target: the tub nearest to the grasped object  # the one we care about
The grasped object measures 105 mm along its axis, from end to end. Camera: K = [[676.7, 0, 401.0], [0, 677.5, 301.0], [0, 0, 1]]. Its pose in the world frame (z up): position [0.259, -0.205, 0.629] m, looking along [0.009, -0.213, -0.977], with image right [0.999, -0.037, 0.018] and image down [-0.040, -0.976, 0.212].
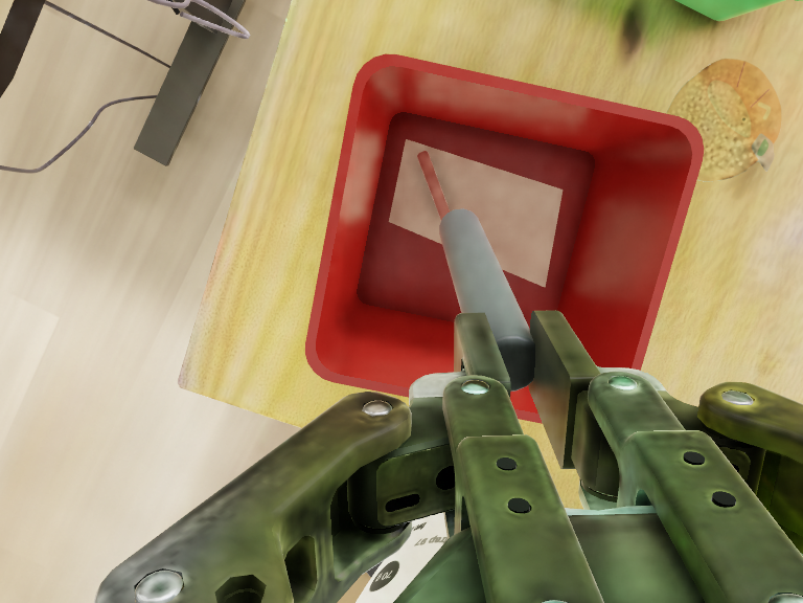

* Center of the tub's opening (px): (497, 254)
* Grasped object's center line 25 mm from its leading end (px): (467, 250)
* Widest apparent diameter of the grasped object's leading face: 42 px
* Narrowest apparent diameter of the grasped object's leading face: 38 px
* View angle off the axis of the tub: 12 degrees
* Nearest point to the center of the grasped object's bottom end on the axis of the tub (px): (499, 256)
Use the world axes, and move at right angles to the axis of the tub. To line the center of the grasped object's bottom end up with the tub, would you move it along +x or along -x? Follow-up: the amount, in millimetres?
+x, 15.5 mm
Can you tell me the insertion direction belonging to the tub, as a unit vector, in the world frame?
[0.00, 0.00, -1.00]
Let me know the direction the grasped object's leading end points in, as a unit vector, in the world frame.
[-0.02, 0.22, -0.98]
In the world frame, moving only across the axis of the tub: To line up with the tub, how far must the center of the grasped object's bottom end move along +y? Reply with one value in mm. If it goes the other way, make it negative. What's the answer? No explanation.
-11.9
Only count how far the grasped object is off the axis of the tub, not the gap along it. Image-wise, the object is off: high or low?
High
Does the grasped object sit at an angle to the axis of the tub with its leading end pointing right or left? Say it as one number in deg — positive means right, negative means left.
-1
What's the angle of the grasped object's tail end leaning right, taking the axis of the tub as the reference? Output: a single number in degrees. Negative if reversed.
1
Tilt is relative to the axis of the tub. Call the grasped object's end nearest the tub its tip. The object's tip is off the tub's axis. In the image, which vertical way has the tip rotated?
Up
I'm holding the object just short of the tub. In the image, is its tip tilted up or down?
Up
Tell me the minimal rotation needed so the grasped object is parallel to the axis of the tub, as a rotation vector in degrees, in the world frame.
[-13, -1, 0]
